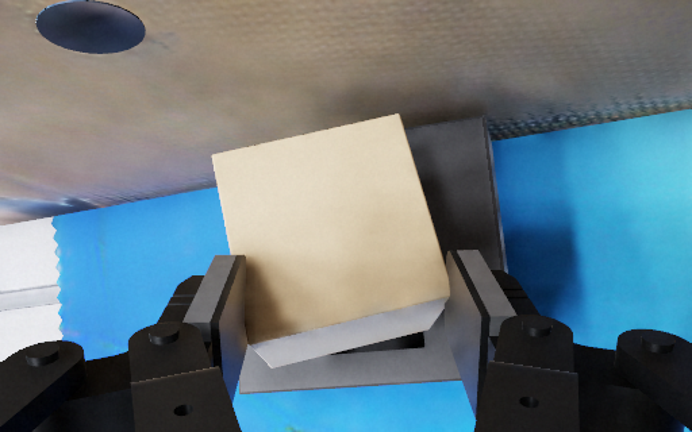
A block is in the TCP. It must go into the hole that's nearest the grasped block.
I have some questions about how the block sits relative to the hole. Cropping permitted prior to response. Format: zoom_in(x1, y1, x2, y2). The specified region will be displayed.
zoom_in(180, 110, 480, 410)
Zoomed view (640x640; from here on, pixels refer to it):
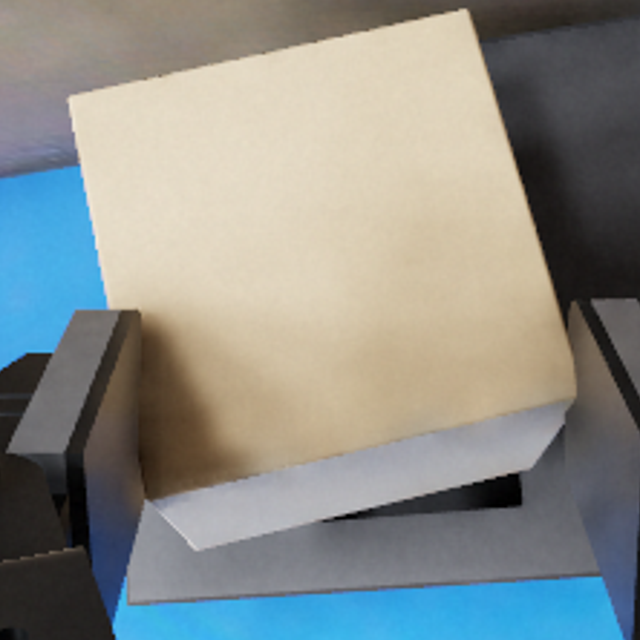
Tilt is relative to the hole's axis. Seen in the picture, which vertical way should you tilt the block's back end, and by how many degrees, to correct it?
Down, 13.1°
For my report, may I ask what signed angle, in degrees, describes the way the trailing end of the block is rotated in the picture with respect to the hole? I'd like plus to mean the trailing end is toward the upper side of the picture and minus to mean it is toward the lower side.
+13.1°
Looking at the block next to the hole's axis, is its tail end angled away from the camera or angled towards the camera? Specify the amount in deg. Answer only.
towards, 12.2°
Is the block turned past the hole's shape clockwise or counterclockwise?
counterclockwise
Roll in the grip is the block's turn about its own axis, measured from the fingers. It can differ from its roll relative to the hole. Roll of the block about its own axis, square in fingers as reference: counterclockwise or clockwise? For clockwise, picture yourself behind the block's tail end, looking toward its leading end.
counterclockwise
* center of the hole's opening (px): (343, 352)
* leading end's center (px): (325, 345)
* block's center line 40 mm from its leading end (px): (319, 262)
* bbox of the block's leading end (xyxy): [129, 157, 533, 551]
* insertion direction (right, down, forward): [0.27, 0.18, 0.95]
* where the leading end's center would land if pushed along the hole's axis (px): (345, 352)
